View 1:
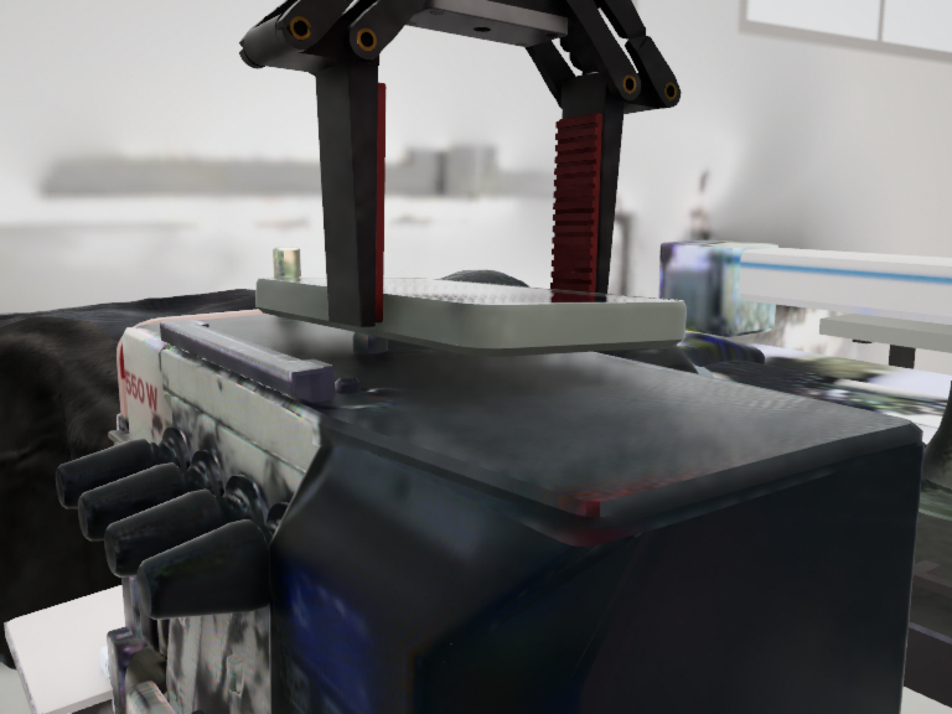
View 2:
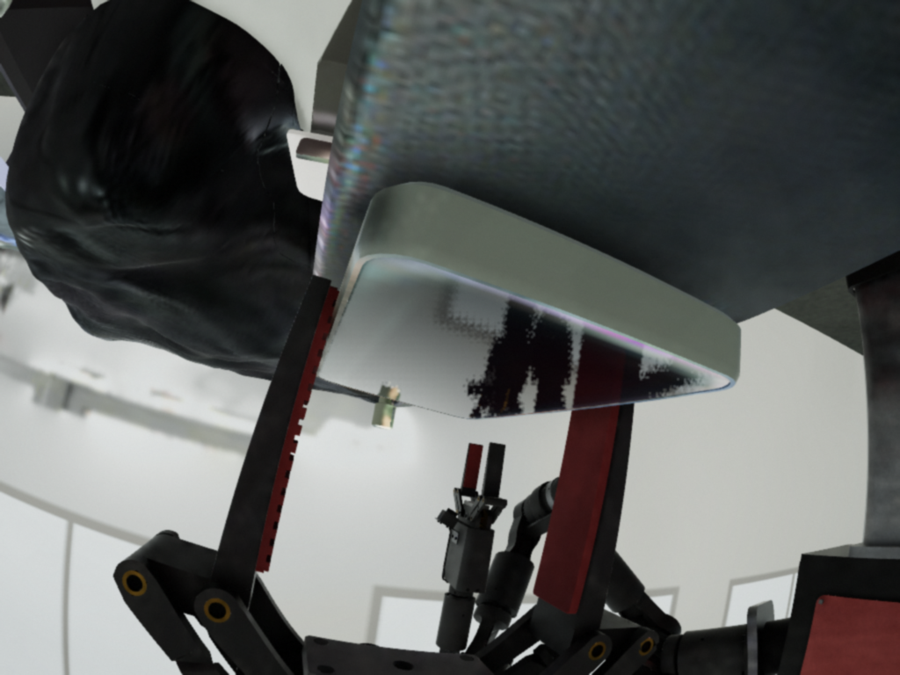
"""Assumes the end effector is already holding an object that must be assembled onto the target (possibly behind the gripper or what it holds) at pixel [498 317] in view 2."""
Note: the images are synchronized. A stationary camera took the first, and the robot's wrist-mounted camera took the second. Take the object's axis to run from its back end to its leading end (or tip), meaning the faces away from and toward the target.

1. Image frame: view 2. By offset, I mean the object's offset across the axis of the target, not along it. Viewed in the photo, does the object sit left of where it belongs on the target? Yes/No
Yes

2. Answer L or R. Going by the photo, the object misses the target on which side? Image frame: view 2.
L

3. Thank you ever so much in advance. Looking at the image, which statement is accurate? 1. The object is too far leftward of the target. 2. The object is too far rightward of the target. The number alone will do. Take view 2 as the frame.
1

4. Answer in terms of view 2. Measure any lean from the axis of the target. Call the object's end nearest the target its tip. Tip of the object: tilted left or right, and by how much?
Right by 4°

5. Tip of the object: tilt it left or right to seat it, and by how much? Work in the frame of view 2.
Left by 4°

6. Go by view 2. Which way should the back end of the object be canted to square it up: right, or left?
It should be canted right.
